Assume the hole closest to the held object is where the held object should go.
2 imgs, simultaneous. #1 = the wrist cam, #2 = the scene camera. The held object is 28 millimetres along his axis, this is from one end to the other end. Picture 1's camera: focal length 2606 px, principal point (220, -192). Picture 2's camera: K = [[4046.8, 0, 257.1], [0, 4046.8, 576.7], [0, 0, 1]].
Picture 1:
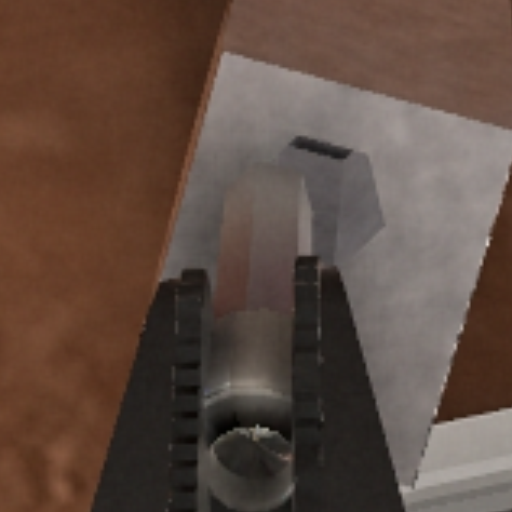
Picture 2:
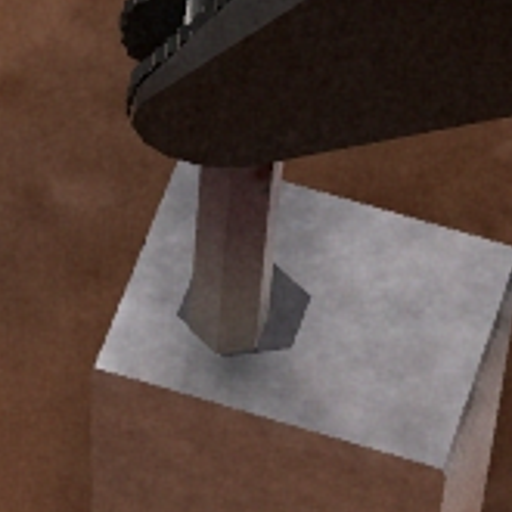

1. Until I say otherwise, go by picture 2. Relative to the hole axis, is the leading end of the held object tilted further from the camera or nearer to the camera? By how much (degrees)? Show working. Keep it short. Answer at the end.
If it were straight, the held object would be seen about 33° from end-on
It's seen about 35° from end-on
Its back end leans 35 - 33 = 2° further from the camera, so its leading end points nearer to the camera
Answer: 2° nearer

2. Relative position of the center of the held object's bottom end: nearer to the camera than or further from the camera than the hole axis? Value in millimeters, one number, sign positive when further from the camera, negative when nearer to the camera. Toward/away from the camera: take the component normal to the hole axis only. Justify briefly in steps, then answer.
Picture 2: leading end at (228, 322), hole at (244, 305)
Picture 1: leading end at (268, 201), hole at (315, 205)
Let g be the gap along the axis, d the offset away from picture 2's camera, and s the offset to the right in picture 2
s ≈ -0.9 mm
In picture 2 it looks -1.0 mm out along the axis: 0.54 g + 0.84 d = -1.0
In picture 1 it looks -2.4 mm across the axis (right is positive): 0.99 d + 0.11 s = -2.4
Solving: g = 1.8 mm, d = -2.3 mm
Answer: -2.3

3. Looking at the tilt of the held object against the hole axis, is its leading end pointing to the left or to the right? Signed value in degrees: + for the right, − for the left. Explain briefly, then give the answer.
Leading end at (228, 322)
10 mm back along its center line: (236, 218)
If it were straight, that would be at (233, 224)
The difference has a component of 2.9 px to the right
At about 18.26 px/mm, that's 2.9 / 18.26 = 0.2 mm
Its back end leans asin(0.2 / 10) = 1° that way, so its leading end points to the left
Answer: -1

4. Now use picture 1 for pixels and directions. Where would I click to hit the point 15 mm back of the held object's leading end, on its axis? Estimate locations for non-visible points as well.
(261, 328)

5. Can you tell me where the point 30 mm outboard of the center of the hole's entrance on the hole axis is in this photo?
(285, 480)

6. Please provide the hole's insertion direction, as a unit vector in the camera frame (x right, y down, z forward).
[0.08, -0.22, 0.97]

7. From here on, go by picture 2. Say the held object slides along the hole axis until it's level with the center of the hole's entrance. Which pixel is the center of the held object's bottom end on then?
(227, 338)

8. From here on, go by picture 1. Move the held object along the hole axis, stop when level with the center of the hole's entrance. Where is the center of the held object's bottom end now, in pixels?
(270, 189)
